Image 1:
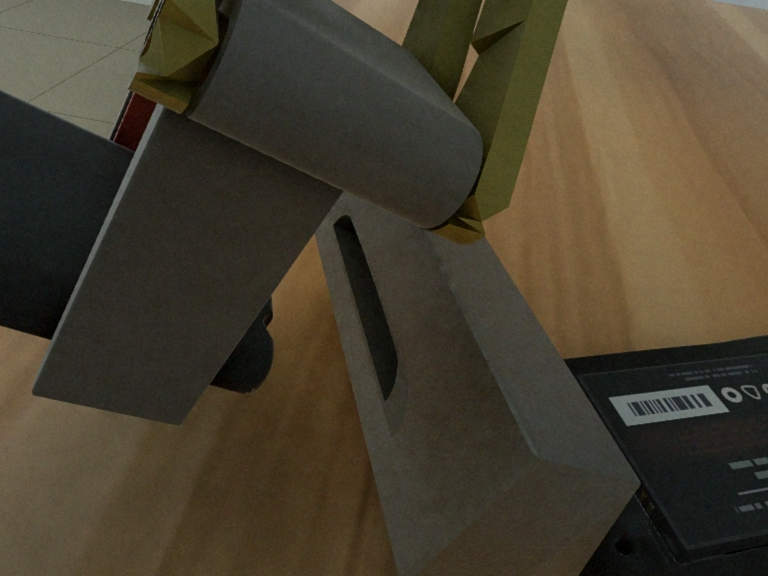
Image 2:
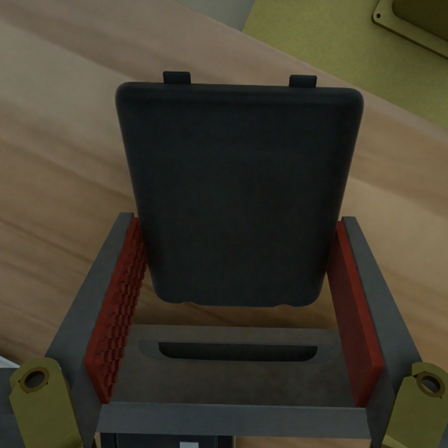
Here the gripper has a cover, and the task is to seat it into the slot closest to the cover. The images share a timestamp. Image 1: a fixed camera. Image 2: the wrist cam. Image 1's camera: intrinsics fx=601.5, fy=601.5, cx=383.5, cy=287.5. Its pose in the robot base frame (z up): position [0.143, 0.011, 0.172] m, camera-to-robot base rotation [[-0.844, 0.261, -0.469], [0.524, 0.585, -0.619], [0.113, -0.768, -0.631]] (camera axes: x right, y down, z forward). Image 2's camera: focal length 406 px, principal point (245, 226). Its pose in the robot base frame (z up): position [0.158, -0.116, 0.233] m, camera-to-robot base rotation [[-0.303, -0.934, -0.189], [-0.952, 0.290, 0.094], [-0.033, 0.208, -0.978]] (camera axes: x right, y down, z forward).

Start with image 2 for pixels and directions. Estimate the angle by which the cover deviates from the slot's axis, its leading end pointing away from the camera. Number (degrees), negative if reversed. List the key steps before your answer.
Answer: Leading end at (236, 302)
50 mm back along its center line: (237, 204)
If it were straight, that would be at (238, 198)
The difference has a component of 5.1 px nearer to the camera
At about 1.83 px/mm, that's 5.1 / 1.83 = 2.8 mm
Its back end leans asin(2.8 / 50) = 3° that way, so its leading end points further from the camera
So: 3
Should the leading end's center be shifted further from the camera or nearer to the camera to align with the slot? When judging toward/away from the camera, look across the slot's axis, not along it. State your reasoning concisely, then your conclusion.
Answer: Image 2: leading end at (236, 302), slot at (237, 352)
Image 1: leading end at (267, 285), slot at (362, 286)
Let g be the gap along the axis, d the offset away from image 2's camera, and s the offset to the right in image 2
s ≈ -0.8 mm
In image 2 it looks 18.7 mm out along the axis: 0.56 g + 0.83 d = 18.7
In image 1 it looks 20.8 mm out along the axis: 0.89 g + 0.23 d + 0.4 s = 20.8
Solving: g = 21.7 mm, d = 7.9 mm
So: Nearer
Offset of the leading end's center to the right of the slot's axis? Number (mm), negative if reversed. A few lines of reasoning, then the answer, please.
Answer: Leading end at (236, 302), slot at (237, 352)
Gap along the axis ≈ 21.7 mm
Pushed straight in, it lands at (236, 336)
Its miss has a component of 1.9 px to the left
Scale that way ≈ 2.37 px/mm
Offset = 1.9 / 2.37 = 0.8 mm
So: -0.8
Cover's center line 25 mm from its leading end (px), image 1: (160, 243)
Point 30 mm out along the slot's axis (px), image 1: (248, 244)
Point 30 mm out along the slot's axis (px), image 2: (238, 304)
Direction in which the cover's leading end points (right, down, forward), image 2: [-0.02, 0.74, 0.67]
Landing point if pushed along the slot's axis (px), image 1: (347, 312)
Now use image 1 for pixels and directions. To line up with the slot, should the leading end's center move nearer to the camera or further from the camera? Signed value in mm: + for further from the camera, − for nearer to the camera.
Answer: -3.4
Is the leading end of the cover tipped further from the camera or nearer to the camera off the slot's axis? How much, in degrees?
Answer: 2 deg further
